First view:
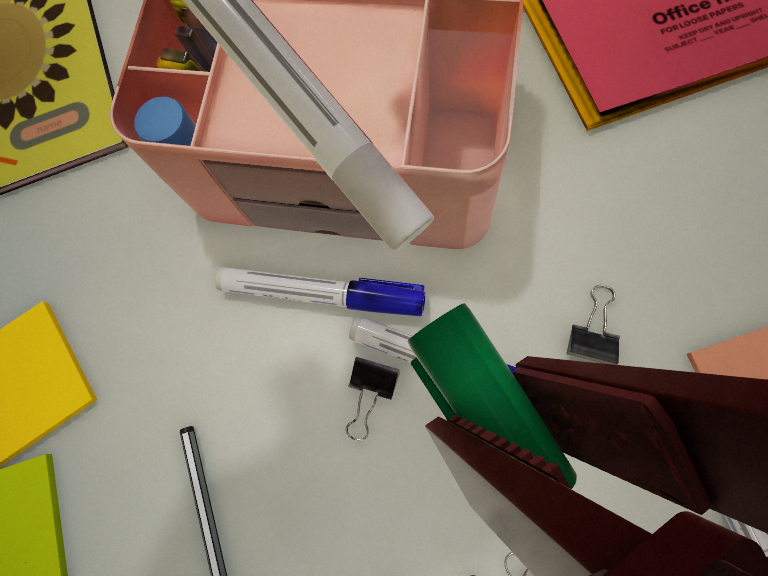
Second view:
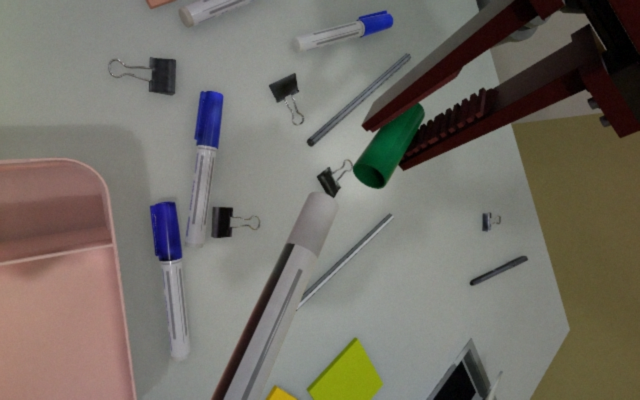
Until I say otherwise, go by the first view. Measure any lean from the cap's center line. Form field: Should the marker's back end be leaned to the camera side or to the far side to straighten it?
The back end should be leaned 8° to the far side.
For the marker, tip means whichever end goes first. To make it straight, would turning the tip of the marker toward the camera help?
Yes
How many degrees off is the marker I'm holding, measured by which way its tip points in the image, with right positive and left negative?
6°
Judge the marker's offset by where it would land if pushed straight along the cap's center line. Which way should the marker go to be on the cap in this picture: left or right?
left
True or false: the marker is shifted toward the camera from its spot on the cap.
False
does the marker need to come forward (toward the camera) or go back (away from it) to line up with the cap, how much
forward, 7 mm
